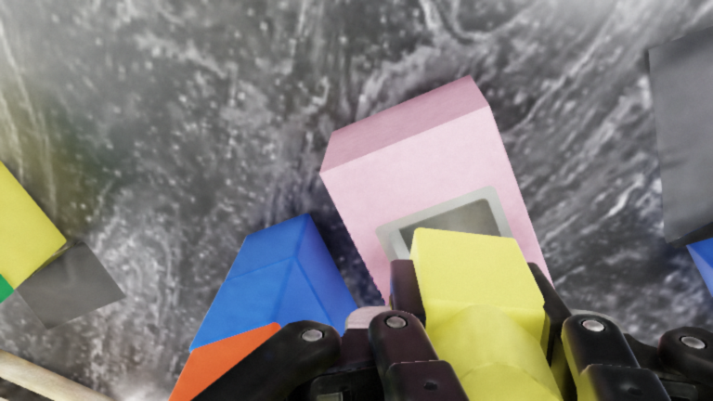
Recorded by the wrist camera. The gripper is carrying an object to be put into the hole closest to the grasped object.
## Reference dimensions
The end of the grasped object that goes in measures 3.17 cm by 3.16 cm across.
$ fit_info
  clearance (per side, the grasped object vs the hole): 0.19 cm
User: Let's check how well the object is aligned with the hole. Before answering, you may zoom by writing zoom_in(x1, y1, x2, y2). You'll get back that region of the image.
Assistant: zoom_in(290, 31, 660, 401)
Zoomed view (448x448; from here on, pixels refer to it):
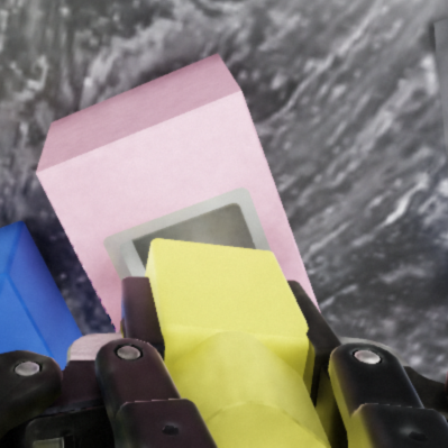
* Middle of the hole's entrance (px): [198, 274]
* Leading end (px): [201, 296]
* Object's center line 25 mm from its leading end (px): [217, 356]
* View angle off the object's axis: 34°
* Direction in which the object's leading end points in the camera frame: [0.02, -0.43, 0.90]
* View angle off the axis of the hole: 31°
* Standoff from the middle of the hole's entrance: 17.0 mm
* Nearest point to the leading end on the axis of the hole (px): [205, 307]
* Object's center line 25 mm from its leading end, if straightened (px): [214, 356]
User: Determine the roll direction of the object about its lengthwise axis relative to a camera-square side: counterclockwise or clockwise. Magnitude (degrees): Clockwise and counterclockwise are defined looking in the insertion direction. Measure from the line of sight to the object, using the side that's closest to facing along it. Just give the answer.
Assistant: 23° clockwise
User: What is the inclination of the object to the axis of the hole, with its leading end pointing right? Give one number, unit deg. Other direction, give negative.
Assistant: -1
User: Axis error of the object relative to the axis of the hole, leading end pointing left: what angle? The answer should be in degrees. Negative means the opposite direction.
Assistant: 1
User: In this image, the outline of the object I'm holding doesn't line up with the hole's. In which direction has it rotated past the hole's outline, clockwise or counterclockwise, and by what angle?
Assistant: Clockwise, 31°.
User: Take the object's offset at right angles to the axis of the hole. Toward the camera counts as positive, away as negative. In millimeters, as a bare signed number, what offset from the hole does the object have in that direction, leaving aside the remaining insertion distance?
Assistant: 3.5
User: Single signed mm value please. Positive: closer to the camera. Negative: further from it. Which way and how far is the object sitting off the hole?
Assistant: 3.5
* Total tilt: 2°
